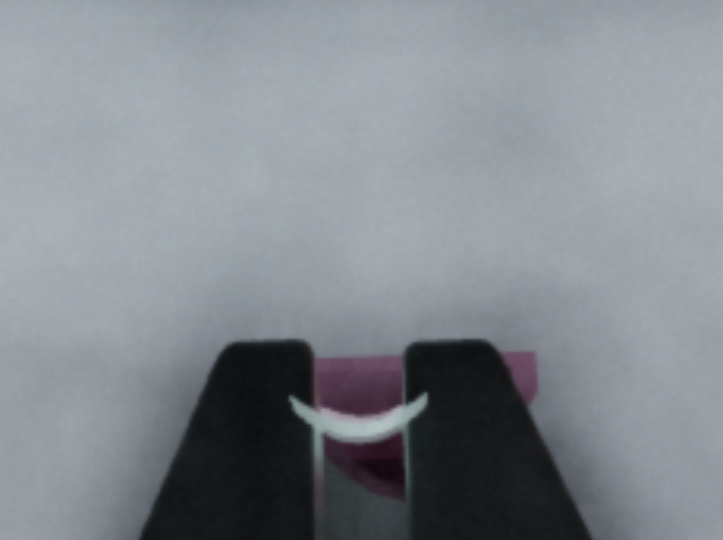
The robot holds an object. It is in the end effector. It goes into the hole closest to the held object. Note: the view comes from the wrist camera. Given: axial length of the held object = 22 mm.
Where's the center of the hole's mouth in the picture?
(411, 427)
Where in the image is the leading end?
(363, 418)
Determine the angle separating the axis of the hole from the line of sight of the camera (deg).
24
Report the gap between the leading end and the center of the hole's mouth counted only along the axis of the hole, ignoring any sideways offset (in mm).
1.1
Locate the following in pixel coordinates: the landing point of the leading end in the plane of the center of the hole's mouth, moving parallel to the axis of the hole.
(364, 427)
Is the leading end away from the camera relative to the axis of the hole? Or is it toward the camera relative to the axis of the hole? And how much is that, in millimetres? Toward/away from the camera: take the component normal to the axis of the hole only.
0.1 mm away
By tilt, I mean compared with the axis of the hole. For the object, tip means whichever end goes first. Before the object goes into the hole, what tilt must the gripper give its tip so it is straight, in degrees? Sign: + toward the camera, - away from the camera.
+25°
